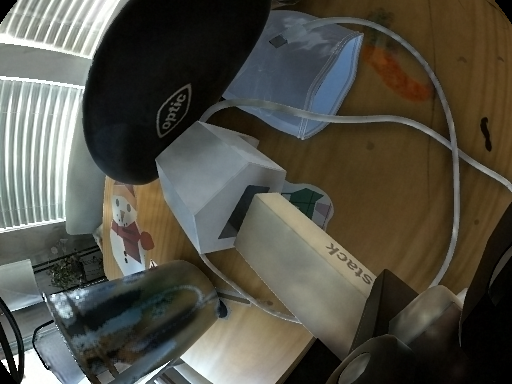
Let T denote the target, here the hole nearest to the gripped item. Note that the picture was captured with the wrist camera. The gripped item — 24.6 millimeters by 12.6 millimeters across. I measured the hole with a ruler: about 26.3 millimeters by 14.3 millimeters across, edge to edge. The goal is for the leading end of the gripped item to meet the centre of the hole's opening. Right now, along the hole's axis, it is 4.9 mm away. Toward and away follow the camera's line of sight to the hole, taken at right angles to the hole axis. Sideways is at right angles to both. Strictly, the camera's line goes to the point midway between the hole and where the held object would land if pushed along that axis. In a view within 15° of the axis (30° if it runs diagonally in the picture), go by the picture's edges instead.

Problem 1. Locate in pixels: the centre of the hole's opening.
[244, 213]
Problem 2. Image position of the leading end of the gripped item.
[254, 219]
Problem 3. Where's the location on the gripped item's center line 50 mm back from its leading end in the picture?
[353, 316]
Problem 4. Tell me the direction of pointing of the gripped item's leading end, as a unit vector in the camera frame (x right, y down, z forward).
[-0.60, -0.54, 0.59]
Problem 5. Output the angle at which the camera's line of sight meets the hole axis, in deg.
61 degrees
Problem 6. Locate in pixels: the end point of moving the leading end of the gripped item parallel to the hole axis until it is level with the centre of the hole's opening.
[247, 211]
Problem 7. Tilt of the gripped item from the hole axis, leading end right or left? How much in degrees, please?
0 degrees
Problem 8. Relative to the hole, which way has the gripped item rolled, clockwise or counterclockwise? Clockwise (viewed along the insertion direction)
Counterclockwise
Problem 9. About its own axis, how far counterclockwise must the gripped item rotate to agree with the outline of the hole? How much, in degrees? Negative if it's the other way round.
-8
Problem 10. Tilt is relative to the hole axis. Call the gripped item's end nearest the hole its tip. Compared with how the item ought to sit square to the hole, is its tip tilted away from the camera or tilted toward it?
Away from the camera
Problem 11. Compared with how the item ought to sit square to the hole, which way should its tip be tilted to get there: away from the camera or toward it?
Toward it
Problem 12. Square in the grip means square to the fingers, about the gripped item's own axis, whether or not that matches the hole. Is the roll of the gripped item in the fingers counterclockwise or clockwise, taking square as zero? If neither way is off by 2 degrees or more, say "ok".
Counterclockwise
